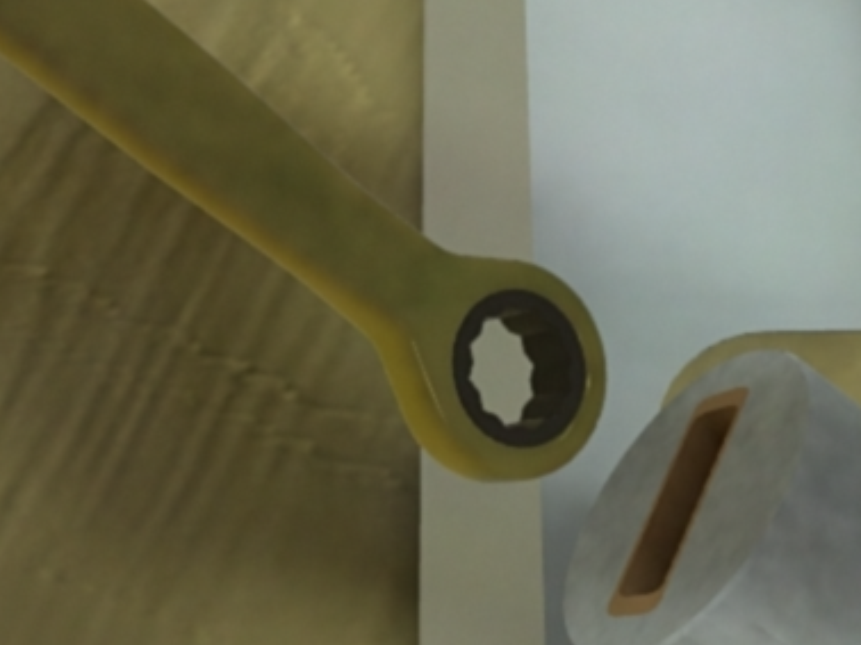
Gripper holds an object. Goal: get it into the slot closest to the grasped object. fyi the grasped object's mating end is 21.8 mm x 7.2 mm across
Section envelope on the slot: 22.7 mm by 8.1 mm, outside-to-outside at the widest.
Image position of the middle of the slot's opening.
(678, 499)
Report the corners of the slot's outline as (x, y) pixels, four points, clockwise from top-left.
(695, 415), (740, 401), (659, 593), (615, 598)
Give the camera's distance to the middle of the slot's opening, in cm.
14.4 cm
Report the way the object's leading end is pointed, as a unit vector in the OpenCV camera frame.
[0.71, 0.58, 0.41]
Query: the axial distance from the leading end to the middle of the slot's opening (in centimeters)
1.3 cm
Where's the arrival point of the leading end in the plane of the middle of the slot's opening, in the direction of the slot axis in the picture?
(671, 498)
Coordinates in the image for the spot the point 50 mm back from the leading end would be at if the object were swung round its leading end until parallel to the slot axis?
(158, 137)
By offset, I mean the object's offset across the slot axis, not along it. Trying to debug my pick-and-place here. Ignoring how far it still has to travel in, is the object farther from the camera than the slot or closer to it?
Farther
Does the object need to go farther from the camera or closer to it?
Closer to the camera, by 2 mm.
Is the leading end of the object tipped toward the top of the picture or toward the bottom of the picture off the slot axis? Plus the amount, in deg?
down, 3°
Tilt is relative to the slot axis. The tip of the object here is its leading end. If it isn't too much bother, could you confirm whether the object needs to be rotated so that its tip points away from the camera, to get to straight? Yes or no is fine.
No
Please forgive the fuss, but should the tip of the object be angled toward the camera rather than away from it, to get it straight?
Yes
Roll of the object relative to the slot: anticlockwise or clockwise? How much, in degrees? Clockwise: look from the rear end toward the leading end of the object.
clockwise, 1°
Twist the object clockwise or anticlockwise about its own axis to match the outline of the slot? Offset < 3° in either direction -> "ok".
ok
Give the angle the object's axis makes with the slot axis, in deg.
8°
